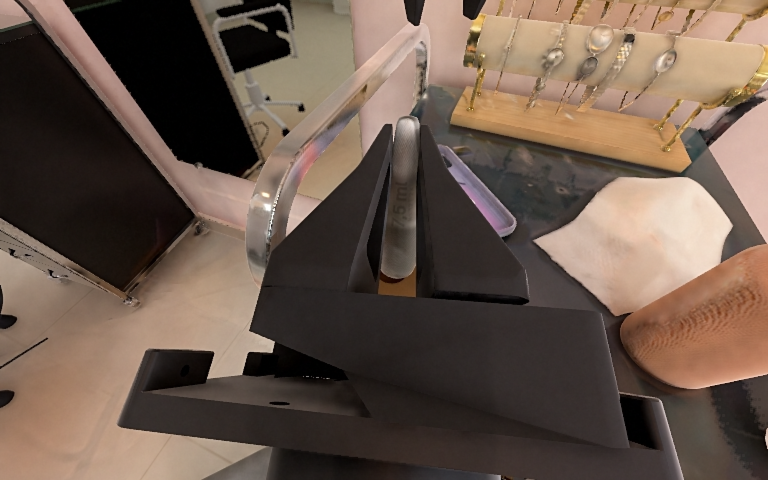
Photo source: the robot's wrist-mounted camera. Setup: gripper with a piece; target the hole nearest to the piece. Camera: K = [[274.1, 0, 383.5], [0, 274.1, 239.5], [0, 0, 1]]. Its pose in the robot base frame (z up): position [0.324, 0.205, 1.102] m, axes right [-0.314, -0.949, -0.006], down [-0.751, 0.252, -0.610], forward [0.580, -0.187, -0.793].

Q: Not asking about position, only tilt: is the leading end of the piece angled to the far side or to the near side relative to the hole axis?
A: near side
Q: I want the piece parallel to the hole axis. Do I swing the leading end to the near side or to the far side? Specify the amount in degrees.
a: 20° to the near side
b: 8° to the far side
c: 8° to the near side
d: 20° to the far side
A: b
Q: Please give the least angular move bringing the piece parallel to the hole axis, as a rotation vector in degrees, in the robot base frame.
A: [-4, -7, 0]
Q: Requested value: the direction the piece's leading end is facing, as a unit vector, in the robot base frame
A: [-0.13, 0.06, -0.99]
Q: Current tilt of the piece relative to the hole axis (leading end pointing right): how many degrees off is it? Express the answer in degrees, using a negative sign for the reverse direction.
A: -1
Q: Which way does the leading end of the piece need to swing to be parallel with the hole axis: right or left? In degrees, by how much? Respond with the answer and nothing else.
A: 1° right
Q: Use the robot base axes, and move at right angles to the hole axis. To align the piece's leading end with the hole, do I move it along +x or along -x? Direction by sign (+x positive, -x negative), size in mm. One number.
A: 15.7
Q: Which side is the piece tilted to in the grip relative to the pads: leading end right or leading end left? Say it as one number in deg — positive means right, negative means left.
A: -1
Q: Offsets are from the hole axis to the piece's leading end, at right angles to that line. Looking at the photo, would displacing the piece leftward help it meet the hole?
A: Yes
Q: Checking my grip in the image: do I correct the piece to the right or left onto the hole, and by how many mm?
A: Left, 3.5 mm
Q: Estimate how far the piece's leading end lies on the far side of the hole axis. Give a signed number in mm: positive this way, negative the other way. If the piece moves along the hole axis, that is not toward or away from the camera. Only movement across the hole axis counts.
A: -15.6
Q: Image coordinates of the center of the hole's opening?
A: (391, 268)
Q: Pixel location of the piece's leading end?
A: (396, 266)
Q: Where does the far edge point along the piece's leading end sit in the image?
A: (397, 253)
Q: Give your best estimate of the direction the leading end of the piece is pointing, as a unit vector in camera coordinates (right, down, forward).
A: [-0.01, 0.72, 0.70]
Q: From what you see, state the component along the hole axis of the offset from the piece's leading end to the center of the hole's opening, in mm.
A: 28.4
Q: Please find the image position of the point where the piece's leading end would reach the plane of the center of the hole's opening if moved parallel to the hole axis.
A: (395, 288)
